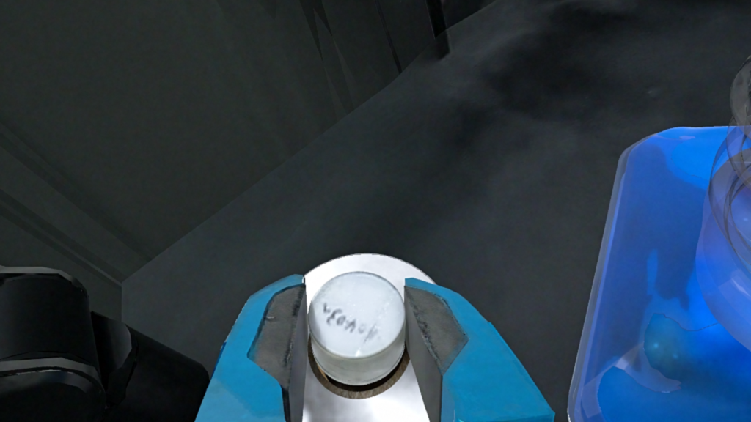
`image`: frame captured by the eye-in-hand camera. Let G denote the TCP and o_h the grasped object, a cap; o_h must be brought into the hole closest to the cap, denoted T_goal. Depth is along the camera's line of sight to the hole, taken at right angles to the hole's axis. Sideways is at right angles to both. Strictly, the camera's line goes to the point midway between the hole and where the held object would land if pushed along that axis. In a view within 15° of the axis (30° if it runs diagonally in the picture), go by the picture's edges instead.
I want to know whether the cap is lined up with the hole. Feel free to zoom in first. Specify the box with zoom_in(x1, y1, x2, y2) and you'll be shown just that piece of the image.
zoom_in(270, 252, 440, 422)
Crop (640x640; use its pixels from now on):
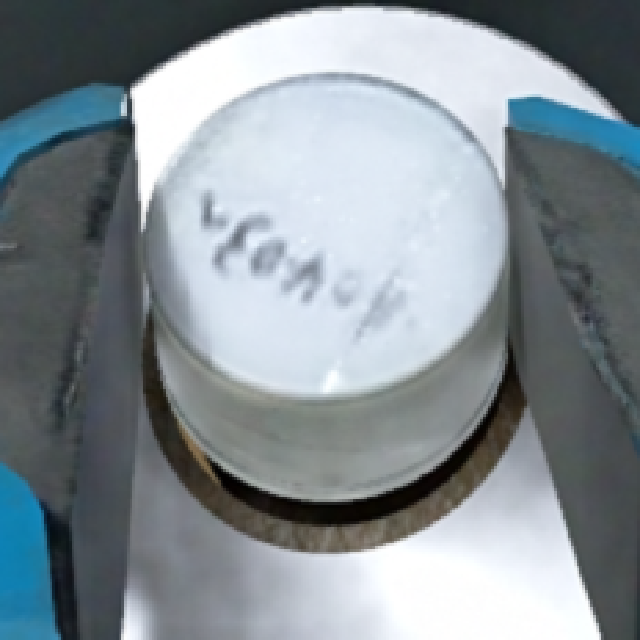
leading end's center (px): (333, 323)
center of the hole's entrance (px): (337, 338)
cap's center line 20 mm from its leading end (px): (327, 238)
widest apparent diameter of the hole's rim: 361 px
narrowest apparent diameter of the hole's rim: 339 px
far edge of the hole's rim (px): (266, 191)
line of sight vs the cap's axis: 26°
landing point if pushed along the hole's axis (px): (339, 336)
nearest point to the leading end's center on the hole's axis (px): (331, 325)
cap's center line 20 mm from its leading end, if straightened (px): (306, 267)
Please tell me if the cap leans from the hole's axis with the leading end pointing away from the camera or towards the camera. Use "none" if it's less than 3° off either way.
towards
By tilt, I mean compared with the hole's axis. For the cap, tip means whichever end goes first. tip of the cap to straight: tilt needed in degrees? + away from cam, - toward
+6°
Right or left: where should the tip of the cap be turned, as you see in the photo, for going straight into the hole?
right
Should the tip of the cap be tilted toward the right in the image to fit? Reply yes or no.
yes
